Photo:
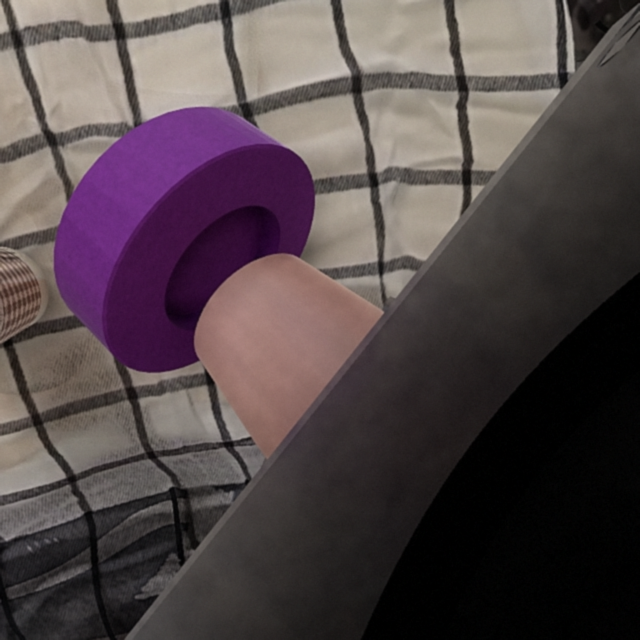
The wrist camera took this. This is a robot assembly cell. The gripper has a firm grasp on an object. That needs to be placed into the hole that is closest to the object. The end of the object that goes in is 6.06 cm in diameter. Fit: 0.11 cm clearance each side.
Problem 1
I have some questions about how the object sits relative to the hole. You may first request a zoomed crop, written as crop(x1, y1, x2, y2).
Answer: crop(100, 150, 380, 430)
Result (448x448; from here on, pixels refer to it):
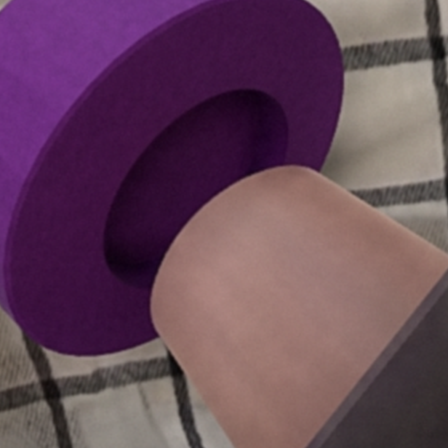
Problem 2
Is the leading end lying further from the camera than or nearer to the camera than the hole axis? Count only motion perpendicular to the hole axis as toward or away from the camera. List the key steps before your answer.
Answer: Leading end at x=245, y=257, hole at x=204, y=194
Gap along the axis ≈ 18.5 mm
Pushed straight in, it lands at x=198, y=217
Its miss has a component of 9.7 px further from the camera
Scale that way ≈ 1.96 px/mm
Offset = 9.7 / 1.96 = 4.9 mm
Answer: Further
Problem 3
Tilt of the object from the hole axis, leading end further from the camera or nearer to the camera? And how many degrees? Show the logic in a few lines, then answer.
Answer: If it were straight, the object would be seen about 65° from end-on
It's seen about 57° from end-on
Its rear end leans 65 - 57 = 8° nearer to the camera, so its leading end points further from the camera
Answer: 8 degrees further
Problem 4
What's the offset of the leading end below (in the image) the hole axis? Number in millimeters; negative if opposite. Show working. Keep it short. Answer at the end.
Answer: Leading end at x=245, y=257, hole at x=204, y=194
Gap along the axis ≈ 18.5 mm
Pushed straight in, it lands at x=198, y=217
Its miss has a component of 21.6 px toward the bottom of the picture
Scale that way ≈ 3.74 px/mm
Offset = 21.6 / 3.74 = 5.8 mm
Answer: 5.8
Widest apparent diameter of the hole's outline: 240 px
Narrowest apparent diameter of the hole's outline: 128 px
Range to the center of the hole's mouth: 18.6 cm
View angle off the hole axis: 59 degrees
